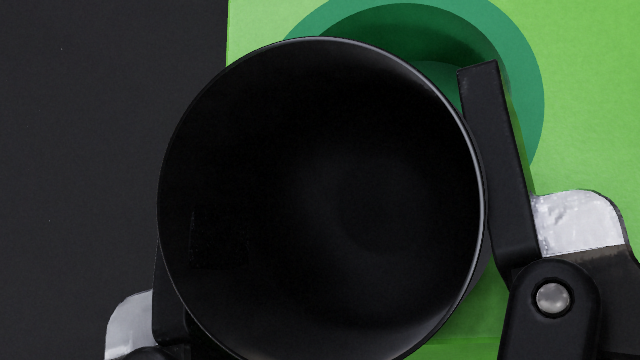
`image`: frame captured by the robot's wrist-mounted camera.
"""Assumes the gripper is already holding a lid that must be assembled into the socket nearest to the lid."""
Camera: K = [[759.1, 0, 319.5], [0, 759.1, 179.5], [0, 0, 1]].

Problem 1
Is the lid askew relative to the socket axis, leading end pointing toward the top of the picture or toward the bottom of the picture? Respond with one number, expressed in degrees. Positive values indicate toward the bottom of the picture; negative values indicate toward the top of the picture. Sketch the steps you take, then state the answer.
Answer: Leading end at [385, 206]
50 mm back along its center line: [315, 207]
If it were straight, that would be at [318, 121]
The difference has a component of 81.2 px toward the bottom of the picture
At about 5.9 px/mm, that's 81.2 / 5.9 = 13.8 mm
Its back end leans asin(13.8 / 50) = 16° that way, so its leading end points toward the top of the picture
Final answer: -16
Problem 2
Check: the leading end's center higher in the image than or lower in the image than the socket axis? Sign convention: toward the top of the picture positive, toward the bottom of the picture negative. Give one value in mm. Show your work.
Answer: Leading end at [385, 206], socket at [388, 110]
Gap along the axis ≈ 3.7 mm
Pushed straight in, it lands at [388, 210]
Its miss has a component of 100.2 px toward the bottom of the picture
Scale that way ≈ 4.08 px/mm
Offset = 100.2 / 4.08 = 24.6 mm
Final answer: -24.6
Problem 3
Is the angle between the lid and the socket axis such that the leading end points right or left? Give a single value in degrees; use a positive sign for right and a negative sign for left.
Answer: 1
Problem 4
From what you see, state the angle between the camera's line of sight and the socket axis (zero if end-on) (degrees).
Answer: 26°
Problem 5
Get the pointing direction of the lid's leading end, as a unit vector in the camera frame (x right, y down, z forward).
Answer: [0.30, 0.03, 0.95]
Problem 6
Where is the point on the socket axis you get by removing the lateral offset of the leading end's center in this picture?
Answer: [384, 103]
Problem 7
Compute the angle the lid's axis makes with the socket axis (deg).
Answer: 16°
